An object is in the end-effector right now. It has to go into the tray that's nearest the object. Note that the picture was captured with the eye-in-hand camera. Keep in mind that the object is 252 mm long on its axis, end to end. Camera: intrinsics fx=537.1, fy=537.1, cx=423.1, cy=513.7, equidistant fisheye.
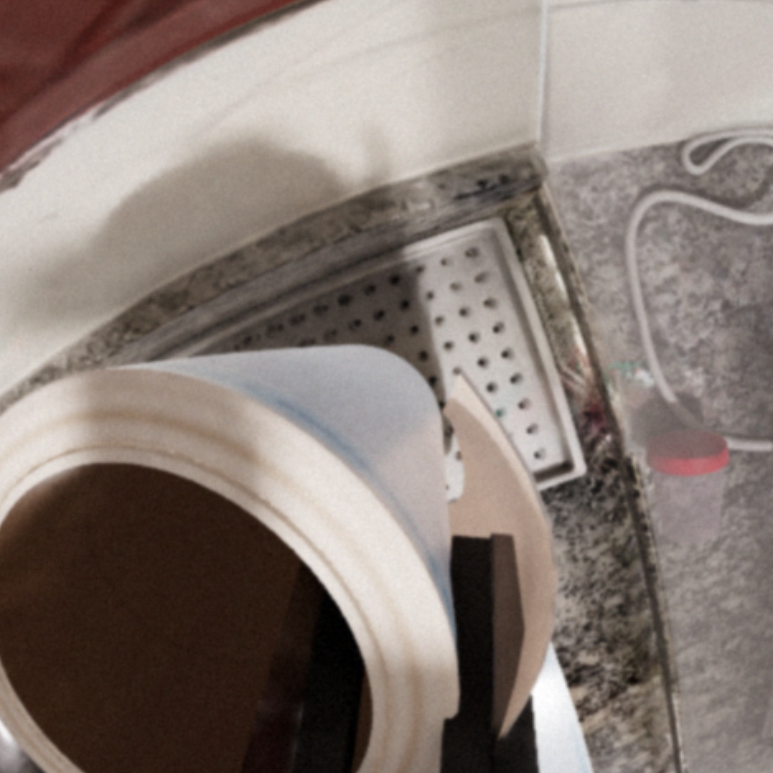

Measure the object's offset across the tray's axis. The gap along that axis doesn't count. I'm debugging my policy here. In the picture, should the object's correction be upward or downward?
Downward
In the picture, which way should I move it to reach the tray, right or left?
left
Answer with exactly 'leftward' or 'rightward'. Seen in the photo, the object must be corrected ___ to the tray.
leftward
